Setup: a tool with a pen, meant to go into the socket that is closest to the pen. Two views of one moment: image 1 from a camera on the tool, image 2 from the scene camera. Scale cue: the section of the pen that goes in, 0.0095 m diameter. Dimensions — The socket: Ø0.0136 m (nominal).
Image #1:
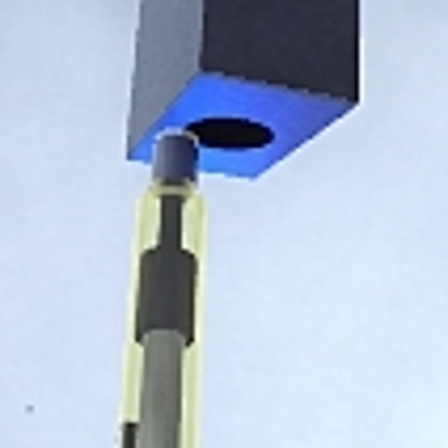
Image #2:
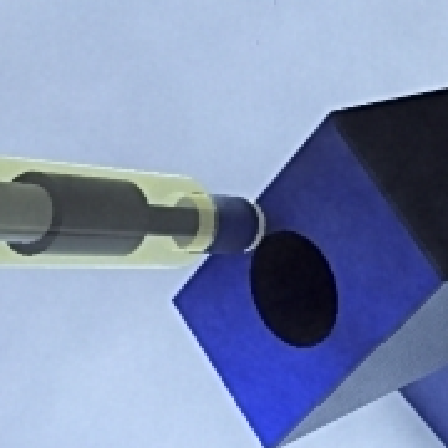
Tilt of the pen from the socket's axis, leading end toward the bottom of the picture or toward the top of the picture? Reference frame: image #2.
down
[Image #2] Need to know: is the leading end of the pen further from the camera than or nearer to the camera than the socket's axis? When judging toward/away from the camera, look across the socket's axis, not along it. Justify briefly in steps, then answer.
Image #2: leading end at (242, 225), socket at (292, 289)
Image #1: leading end at (176, 140), socket at (228, 134)
Let g be the gap along the axis, d the offset away from image #2's camera, and s the offset downward in image #2
s ≈ -8.5 mm
In image #2 it looks 2.9 mm out along the axis: 0.74 g + 0.67 d + 0.03 s = 2.9
In image #1 it looks -7.2 mm across the axis (right is positive): -0.66 d + 0.75 s = -7.2
Solving: g = 3.1 mm, d = 1.3 mm
Final answer: further
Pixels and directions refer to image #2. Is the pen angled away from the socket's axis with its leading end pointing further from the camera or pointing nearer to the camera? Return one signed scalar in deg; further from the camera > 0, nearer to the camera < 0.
14
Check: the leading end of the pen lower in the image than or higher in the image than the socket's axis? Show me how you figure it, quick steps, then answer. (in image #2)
Leading end at (242, 225), socket at (292, 289)
Gap along the axis ≈ 3.1 mm
Pushed straight in, it lands at (263, 219)
Its miss has a component of 75.6 px toward the top of the picture
Scale that way ≈ 8.85 px/mm
Offset = 75.6 / 8.85 = 8.5 mm
Final answer: higher
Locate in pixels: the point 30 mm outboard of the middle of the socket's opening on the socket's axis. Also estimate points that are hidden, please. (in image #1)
(217, 337)
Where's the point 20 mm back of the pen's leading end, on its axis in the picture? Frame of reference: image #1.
(168, 262)
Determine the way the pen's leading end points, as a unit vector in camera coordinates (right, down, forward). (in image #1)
[0.00, -0.89, 0.45]
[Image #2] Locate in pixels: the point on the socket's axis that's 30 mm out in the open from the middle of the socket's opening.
(63, 371)
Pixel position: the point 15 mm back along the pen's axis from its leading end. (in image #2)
(151, 220)
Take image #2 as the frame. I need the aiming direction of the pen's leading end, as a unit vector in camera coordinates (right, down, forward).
[0.39, 0.09, 0.92]
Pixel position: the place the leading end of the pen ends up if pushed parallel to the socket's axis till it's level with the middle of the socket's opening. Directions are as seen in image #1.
(177, 120)
